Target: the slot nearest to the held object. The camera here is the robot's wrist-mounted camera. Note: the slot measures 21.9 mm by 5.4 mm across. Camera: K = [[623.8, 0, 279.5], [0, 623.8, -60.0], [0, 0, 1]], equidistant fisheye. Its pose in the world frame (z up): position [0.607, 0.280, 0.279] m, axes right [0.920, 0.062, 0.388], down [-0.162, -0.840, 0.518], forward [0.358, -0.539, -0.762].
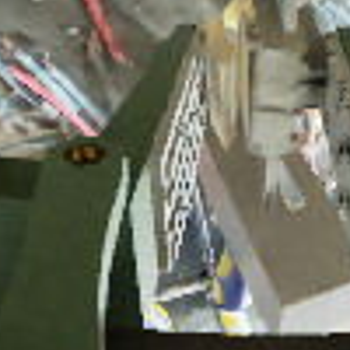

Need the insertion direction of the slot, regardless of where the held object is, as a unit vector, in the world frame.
[0.00, -1.00, 0.00]
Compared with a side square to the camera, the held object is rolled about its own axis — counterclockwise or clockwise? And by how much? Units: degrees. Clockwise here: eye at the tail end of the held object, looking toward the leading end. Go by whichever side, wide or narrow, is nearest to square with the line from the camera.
12° counterclockwise
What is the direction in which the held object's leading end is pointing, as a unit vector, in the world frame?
[-0.04, -0.99, 0.09]
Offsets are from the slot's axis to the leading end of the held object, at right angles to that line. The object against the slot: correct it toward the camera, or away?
away
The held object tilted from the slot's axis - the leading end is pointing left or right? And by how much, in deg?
1° right
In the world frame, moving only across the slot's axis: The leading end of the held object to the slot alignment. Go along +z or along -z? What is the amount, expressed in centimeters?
1.40 cm -z
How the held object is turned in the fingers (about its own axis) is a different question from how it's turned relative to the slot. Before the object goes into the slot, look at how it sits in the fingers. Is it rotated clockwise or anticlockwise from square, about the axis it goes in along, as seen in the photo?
It's rotated anticlockwise from square.
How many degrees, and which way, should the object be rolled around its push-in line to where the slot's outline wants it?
14° counterclockwise.
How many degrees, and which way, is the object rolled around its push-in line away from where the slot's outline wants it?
14° clockwise.
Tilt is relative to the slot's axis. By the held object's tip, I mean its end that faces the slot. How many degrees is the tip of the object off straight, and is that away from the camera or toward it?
6°, toward the camera
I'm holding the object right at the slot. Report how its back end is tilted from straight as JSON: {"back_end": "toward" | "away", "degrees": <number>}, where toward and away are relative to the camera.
{"back_end": "away", "degrees": 6}
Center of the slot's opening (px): (283, 180)
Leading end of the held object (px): (264, 184)
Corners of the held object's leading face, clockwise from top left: (256, 163), (264, 162), (273, 207), (265, 208)
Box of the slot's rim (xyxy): [265, 156, 303, 206]
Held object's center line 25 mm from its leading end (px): (268, 126)
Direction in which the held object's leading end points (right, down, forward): [-0.06, 0.89, 0.45]
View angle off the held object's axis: 41°
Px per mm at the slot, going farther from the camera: 2.3
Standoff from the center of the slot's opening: 2.30 cm
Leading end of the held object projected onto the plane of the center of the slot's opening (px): (261, 223)
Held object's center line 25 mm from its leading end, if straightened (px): (268, 133)
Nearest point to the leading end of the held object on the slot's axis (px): (288, 139)
